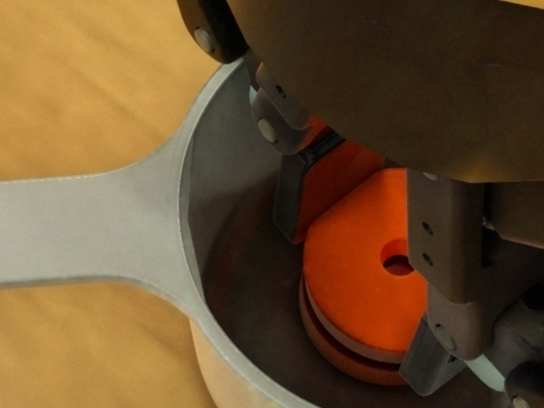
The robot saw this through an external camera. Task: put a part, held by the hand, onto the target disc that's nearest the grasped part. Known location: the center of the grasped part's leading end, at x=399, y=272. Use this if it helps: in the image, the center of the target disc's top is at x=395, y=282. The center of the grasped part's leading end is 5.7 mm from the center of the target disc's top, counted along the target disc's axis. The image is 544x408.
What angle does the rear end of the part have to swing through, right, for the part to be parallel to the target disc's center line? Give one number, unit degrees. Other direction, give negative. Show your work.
Lower end at x=399, y=272
10 mm back along its center line: x=400, y=257
If it were straight, that would be at x=405, y=253
The difference has a component of 3.5 px left
At about 5.29 px/mm, that's 3.5 / 5.29 = 0.7 mm
Its rear end leans asin(0.7 / 10) = 4° that way, so its lower end points right
Final answer: 4

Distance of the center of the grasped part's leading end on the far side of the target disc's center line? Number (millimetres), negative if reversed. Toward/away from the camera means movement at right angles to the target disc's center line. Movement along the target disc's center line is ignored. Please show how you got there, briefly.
Lower end at x=399, y=272, target disc at x=395, y=282
Gap along the axis ≈ 5.7 mm
Pushed straight on, it lands at x=396, y=283
Its miss has a component of 1.1 px towards the camera
Scale that way ≈ 4.69 px/mm
Offset = 1.1 / 4.69 = 0.2 mm
Final answer: -0.2

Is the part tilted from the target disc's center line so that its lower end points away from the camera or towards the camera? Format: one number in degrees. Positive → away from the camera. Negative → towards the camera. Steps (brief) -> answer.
If it were straight, the part would be seen about 23° from end-on
It's seen about 17° from end-on
Its rear end leans 23 - 17 = 6° towards the camera, so its lower end points away from the camera
Final answer: 6
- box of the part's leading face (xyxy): [304, 184, 494, 364]
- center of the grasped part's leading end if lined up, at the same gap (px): x=398, y=271
